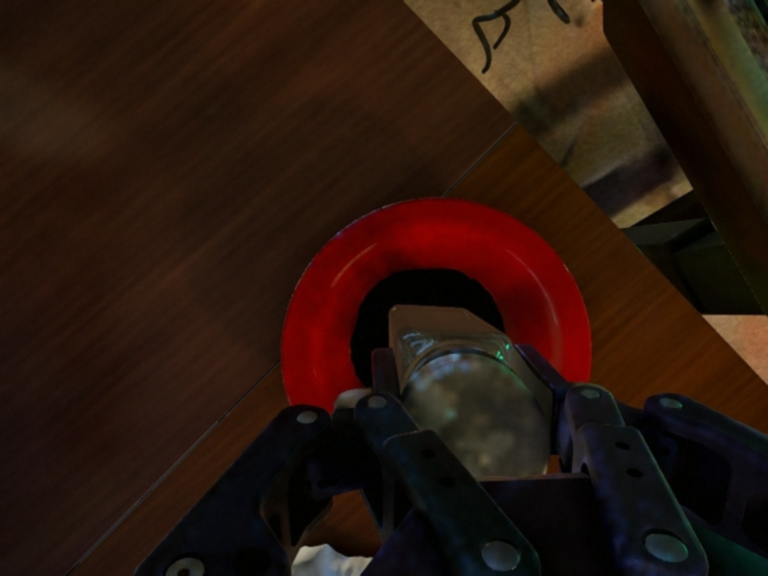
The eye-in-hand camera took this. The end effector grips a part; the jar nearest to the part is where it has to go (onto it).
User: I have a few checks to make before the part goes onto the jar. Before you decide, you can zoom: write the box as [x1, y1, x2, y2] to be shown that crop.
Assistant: [300, 260, 610, 570]
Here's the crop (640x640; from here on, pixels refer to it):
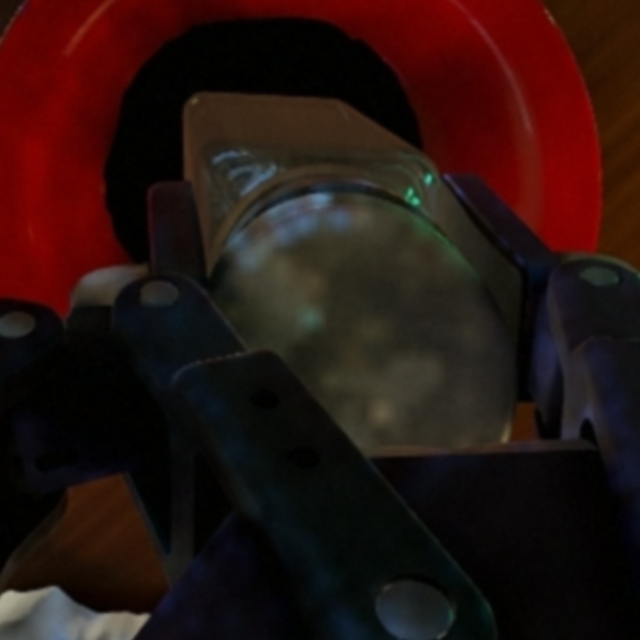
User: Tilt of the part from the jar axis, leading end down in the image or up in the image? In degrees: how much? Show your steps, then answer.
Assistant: Leading end at [348, 348]
10 mm back along its center line: [363, 368]
If it were straight, that would be at [363, 373]
The difference has a component of 4.6 px up in the image
At about 7.02 px/mm, that's 4.6 / 7.02 = 0.7 mm
Its tail end leans asin(0.7 / 10) = 4° that way, so its leading end points down in the image
Answer: Down, 4°
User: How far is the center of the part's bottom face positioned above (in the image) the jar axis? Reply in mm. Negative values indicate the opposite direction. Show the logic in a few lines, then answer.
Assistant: Leading end at [348, 348], jar at [347, 321]
Gap along the axis ≈ 1.6 mm
Pushed straight on, it lands at [345, 344]
Its miss has a component of 22.9 px down in the image
Scale that way ≈ 6.47 px/mm
Offset = 22.9 / 6.47 = 3.5 mm
Answer: -3.5
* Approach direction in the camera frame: [-0.04, -0.04, 1.00]
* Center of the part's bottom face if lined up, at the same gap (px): [350, 325]
